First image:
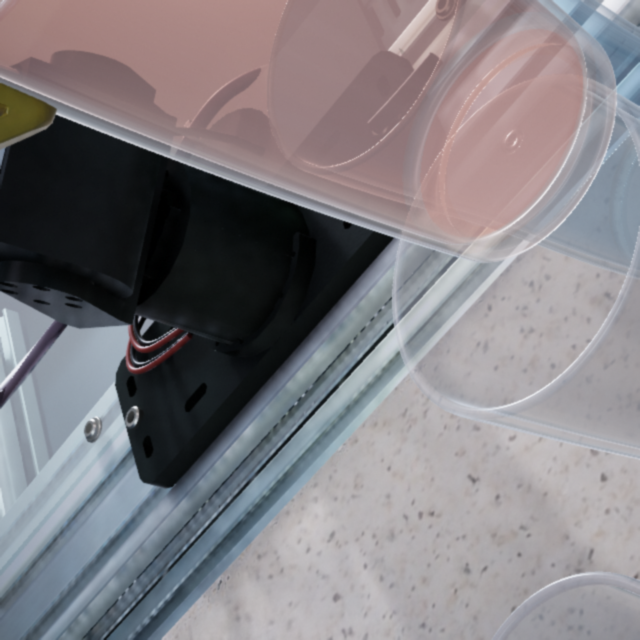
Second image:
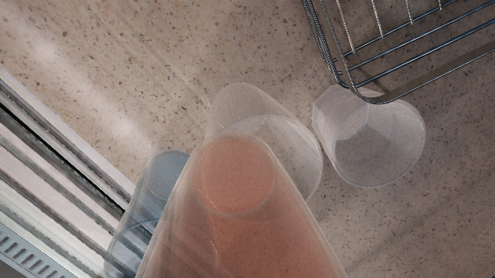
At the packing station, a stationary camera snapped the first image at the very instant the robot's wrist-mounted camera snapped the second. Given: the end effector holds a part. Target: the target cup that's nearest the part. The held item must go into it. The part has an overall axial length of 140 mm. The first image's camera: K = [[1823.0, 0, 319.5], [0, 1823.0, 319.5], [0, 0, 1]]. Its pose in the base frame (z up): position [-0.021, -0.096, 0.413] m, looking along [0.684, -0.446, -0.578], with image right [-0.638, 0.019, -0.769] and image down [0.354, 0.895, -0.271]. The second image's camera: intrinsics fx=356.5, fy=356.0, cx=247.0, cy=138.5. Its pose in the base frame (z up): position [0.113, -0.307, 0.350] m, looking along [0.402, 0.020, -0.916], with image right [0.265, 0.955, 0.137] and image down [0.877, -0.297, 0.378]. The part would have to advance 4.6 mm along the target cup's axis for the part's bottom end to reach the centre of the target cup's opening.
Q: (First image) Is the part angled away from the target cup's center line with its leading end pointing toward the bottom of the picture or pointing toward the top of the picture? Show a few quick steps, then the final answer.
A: Leading end at (522, 146)
50 mm back along its center line: (362, 54)
If it were straight, that would be at (358, 70)
The difference has a component of 15.7 px toward the top of the picture
At about 4.69 px/mm, that's 15.7 / 4.69 = 3.3 mm
Its tail end leans asin(3.3 / 50) = 4° that way, so its leading end points toward the bottom of the picture
Answer: Down
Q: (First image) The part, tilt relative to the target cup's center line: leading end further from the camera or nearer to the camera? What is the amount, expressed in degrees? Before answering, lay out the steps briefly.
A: If it were straight, the part would be seen about 51° from end-on
It's seen about 53° from end-on
Its tail end leans 53 - 51 = 2° further from the camera, so its leading end points nearer to the camera
Answer: Nearer, 2°
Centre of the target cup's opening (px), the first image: (510, 243)
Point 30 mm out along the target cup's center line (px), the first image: (414, 203)
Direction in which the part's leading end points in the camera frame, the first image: [0.75, 0.34, 0.56]
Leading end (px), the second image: (232, 171)
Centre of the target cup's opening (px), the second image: (263, 172)
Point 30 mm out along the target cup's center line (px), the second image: (272, 196)
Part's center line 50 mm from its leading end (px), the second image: (235, 216)
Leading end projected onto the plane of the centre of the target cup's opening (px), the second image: (231, 168)
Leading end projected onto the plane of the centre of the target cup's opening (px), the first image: (536, 152)
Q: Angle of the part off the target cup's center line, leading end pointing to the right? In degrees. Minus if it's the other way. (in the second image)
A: +4
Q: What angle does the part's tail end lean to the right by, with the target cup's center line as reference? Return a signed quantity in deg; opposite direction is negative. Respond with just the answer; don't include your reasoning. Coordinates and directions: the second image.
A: -4
